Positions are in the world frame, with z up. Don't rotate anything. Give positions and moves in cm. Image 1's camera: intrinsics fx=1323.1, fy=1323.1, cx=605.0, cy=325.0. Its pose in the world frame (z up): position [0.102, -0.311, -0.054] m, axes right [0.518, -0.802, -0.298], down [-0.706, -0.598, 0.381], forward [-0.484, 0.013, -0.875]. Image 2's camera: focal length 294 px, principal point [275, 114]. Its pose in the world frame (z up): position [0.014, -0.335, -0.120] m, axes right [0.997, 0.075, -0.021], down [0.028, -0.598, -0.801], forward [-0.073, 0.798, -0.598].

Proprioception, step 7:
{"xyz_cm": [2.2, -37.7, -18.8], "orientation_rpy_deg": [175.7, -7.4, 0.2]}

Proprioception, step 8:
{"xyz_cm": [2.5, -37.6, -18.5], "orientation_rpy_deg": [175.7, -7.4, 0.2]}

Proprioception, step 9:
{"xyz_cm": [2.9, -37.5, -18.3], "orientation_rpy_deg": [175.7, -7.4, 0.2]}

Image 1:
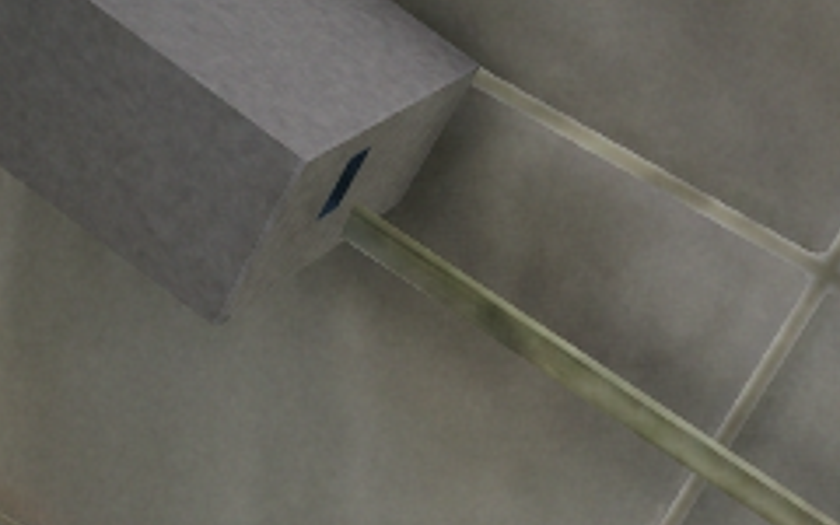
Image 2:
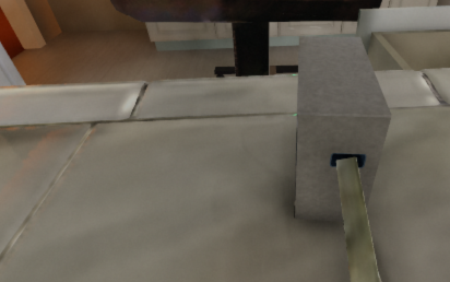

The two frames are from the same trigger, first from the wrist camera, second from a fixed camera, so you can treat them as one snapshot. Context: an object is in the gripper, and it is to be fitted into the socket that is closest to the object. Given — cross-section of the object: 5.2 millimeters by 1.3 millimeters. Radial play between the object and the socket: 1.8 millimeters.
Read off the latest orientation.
[175.7, -7.4, 0.2]
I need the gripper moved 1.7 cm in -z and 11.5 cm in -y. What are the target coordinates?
[2.9, -49.0, -20.0]
